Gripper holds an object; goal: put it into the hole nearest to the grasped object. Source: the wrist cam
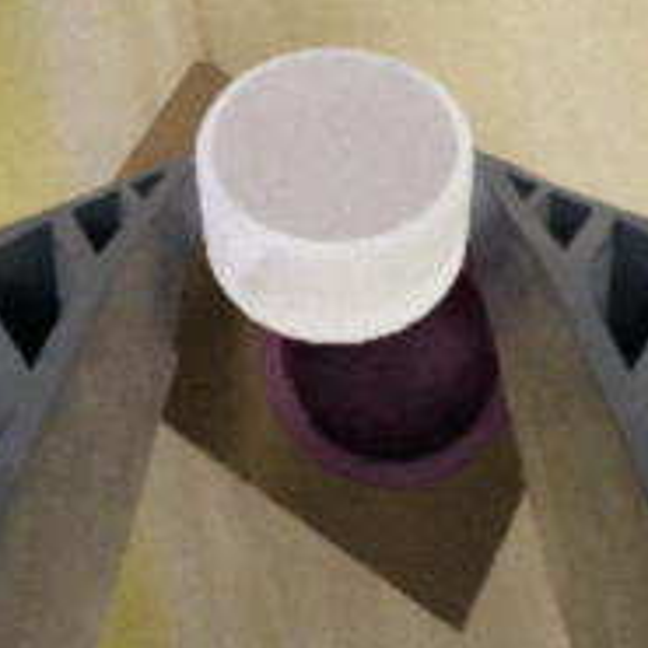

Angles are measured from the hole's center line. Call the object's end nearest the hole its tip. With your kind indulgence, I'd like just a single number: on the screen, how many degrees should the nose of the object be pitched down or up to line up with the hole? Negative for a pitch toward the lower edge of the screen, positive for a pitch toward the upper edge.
+21.8°

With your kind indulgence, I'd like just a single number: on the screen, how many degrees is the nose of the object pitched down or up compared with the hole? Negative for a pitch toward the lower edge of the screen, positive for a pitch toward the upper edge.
-21.8°

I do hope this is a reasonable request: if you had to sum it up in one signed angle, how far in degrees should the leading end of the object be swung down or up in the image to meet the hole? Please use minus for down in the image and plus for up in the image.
+21.8°

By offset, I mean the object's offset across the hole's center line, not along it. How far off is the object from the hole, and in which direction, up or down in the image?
3.5 mm up

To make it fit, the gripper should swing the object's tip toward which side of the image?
Right

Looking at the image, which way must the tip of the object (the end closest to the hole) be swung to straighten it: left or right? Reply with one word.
right

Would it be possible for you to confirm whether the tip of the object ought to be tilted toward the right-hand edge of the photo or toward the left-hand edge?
It ought to be tilted toward the right-hand edge.

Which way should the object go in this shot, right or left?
It should go right.
